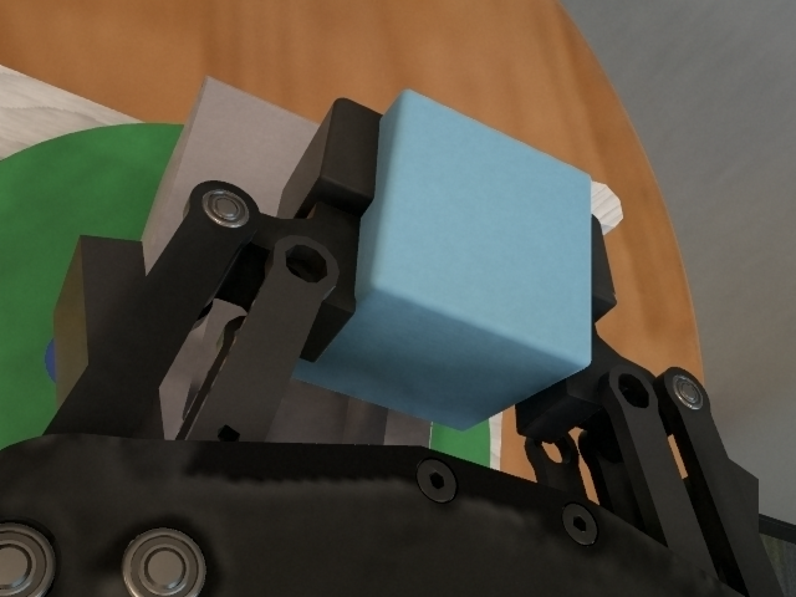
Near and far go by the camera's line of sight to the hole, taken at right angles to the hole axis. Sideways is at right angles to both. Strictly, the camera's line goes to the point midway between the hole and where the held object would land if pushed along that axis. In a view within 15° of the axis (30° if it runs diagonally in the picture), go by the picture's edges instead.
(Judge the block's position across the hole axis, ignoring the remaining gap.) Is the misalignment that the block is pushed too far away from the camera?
Yes
